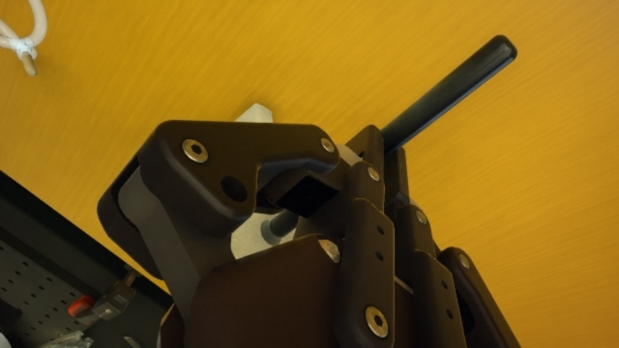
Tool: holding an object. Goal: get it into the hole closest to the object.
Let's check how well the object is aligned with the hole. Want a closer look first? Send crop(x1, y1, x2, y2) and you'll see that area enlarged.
crop(230, 170, 330, 270)
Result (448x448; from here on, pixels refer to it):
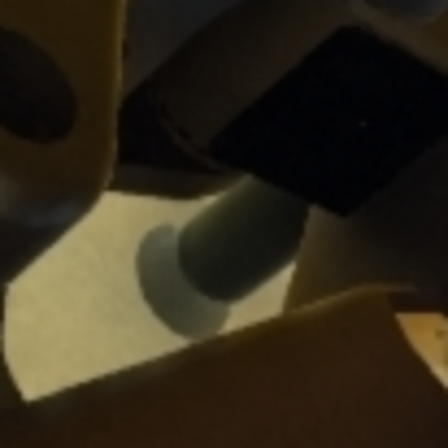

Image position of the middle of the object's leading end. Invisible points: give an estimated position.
(202, 272)

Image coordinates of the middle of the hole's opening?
(184, 281)

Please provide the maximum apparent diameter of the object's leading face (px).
88 px

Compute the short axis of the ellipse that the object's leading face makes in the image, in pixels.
56 px

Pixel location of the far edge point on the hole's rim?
(220, 260)

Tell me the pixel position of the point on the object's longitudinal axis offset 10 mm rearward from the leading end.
(263, 223)

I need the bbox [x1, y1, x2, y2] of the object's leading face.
[166, 233, 236, 311]

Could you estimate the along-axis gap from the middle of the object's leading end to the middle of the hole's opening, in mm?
5.5 mm

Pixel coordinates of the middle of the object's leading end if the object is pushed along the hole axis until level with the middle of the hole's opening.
(168, 291)

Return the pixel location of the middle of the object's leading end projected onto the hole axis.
(218, 262)

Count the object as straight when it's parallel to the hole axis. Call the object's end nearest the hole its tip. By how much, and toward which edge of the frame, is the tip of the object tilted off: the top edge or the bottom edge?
7° toward the bottom edge

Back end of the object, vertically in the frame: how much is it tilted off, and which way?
7°, up

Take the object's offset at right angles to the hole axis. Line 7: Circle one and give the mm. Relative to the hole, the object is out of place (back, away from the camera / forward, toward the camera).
Forward, toward the camera, 2.9 mm

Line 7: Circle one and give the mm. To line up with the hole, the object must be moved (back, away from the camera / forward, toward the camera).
Back, away from the camera, 2.9 mm
